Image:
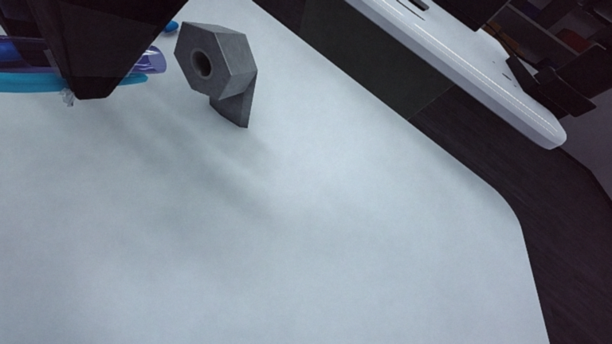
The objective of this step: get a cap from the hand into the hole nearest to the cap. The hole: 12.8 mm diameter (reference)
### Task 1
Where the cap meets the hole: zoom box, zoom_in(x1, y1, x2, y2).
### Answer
zoom_in(130, 20, 240, 130)
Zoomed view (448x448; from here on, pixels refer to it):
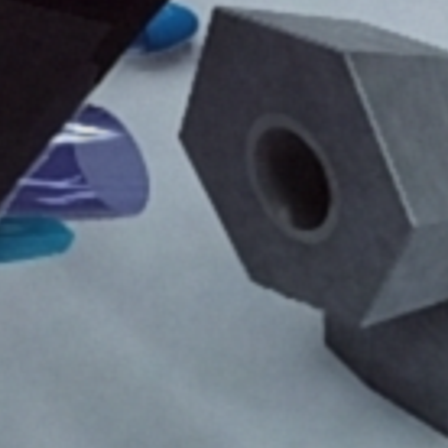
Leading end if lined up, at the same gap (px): x=163, y=194
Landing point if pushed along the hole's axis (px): x=245, y=154
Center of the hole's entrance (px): x=292, y=180
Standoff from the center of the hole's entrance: 0.0200 m
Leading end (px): x=109, y=163
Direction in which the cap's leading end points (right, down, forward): [0.32, -0.47, 0.82]
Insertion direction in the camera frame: [0.35, -0.53, 0.77]
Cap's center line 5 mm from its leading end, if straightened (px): x=68, y=166
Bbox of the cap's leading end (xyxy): [69, 104, 149, 218]

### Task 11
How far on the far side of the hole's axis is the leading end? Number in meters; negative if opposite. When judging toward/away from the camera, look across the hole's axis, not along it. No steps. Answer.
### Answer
0.0070

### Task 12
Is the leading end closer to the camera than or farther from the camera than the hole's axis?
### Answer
Farther
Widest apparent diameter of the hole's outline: 110 px
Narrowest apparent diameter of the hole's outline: 65 px
